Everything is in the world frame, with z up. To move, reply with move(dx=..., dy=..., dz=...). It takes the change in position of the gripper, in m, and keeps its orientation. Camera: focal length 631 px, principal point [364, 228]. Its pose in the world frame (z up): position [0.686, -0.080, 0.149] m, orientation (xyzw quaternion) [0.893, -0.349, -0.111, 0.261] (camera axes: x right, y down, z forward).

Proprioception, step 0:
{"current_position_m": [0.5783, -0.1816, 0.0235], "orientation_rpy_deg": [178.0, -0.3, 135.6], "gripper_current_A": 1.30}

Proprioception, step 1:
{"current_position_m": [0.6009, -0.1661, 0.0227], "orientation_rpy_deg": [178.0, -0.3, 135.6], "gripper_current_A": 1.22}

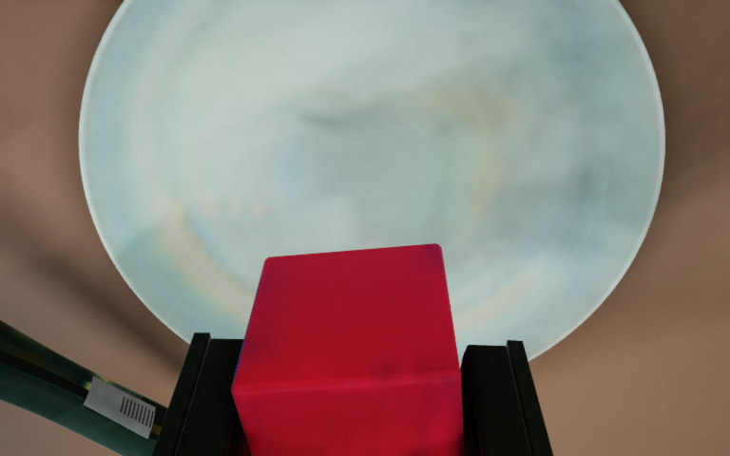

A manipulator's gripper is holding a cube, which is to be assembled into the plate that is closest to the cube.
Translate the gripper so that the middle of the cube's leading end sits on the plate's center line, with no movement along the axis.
move(dx=0.0153, dy=0.0135, dz=0.0000)
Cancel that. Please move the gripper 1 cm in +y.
move(dx=0.0000, dy=0.0100, dz=0.0000)
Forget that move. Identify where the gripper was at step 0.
[0.5783, -0.1816, 0.0235]
